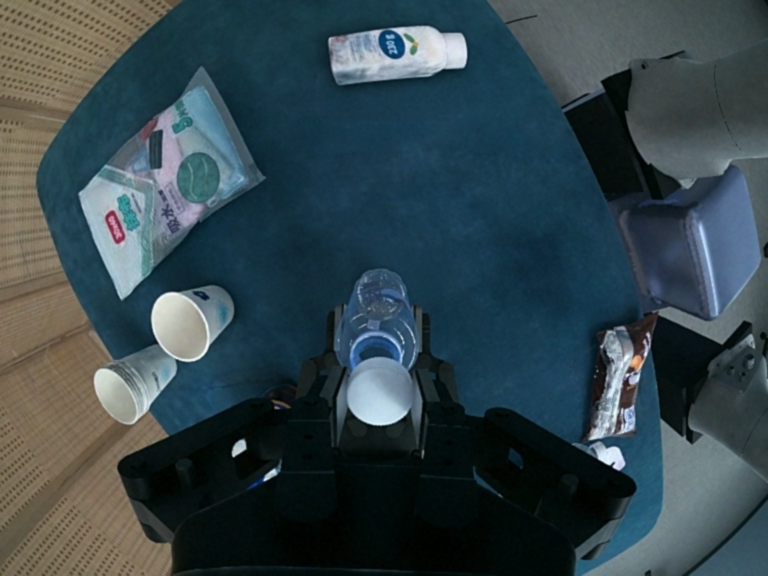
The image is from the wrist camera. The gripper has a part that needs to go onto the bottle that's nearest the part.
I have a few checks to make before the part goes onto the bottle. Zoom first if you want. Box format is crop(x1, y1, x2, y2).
crop(330, 310, 470, 450)
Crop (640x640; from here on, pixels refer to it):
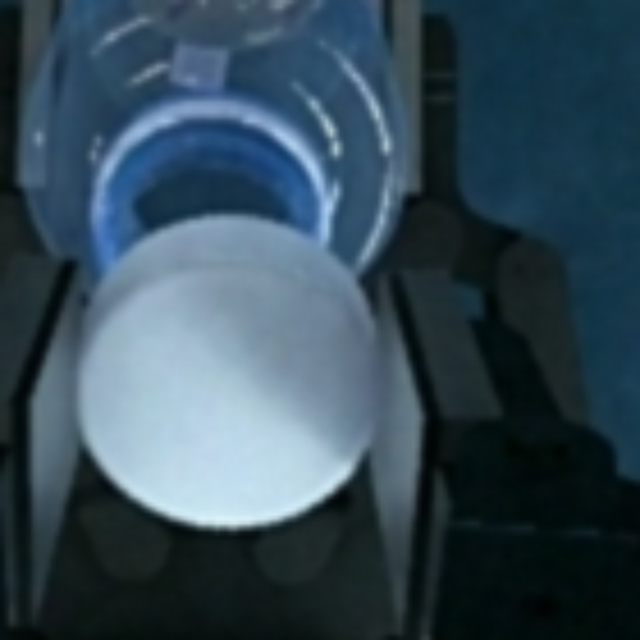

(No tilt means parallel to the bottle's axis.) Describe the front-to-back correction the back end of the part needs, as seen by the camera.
Leaning away from the camera

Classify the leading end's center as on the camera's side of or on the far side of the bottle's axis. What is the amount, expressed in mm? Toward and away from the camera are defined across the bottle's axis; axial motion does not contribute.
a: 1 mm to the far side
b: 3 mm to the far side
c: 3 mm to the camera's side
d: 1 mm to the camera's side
c
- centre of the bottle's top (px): (208,257)
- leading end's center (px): (229,351)
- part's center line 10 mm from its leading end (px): (227,392)
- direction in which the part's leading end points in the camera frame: [0.01, -0.14, 0.99]
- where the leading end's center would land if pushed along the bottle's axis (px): (232,237)
